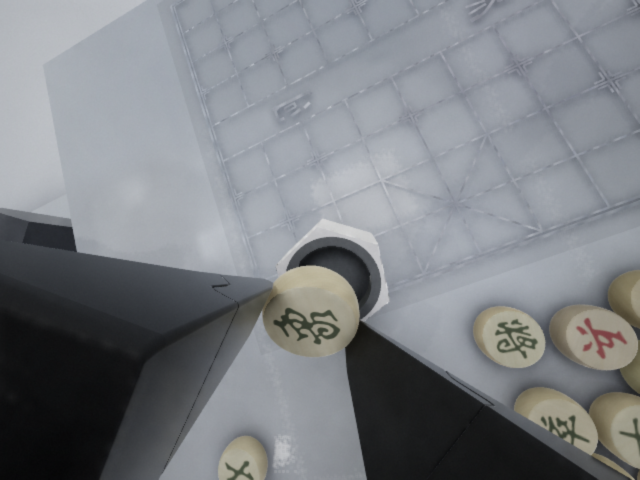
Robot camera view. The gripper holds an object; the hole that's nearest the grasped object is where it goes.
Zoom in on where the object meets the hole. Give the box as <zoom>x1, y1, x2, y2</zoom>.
<zoom>210, 210, 410, 410</zoom>
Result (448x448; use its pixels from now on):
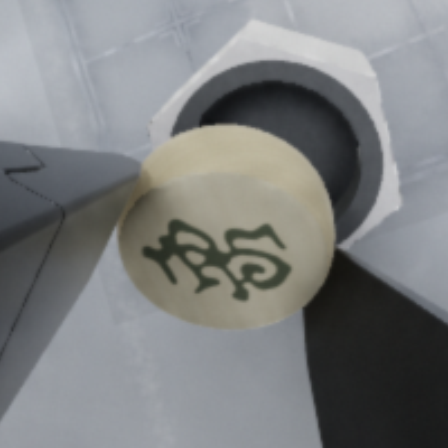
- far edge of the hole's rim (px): (256, 241)
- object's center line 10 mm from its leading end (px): (224, 243)
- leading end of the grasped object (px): (230, 203)

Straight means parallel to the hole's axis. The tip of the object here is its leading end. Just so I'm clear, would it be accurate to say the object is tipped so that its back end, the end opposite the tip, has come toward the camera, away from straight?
No

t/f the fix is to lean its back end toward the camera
true
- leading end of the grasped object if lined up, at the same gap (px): (267, 208)
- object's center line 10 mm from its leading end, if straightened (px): (222, 231)
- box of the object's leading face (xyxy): [136, 120, 326, 274]
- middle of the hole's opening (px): (273, 165)
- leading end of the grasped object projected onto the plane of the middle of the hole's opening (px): (242, 161)
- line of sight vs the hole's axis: 23°
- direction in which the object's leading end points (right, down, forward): [0.07, -0.42, 0.90]
